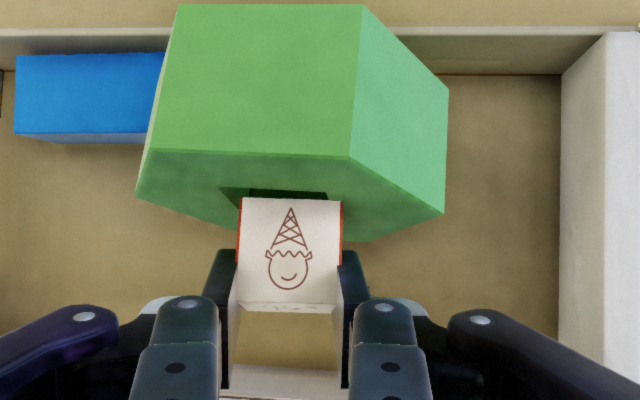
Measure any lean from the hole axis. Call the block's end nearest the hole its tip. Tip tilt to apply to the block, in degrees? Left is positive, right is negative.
-4.2°
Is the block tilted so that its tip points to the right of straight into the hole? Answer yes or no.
no
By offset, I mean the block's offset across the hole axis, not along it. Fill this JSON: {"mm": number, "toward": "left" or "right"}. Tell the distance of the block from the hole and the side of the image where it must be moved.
{"mm": 3.4, "toward": "left"}
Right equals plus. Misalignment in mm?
3.4 mm
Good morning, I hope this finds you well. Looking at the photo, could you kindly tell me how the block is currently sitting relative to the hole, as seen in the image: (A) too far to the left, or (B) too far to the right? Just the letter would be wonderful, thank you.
B
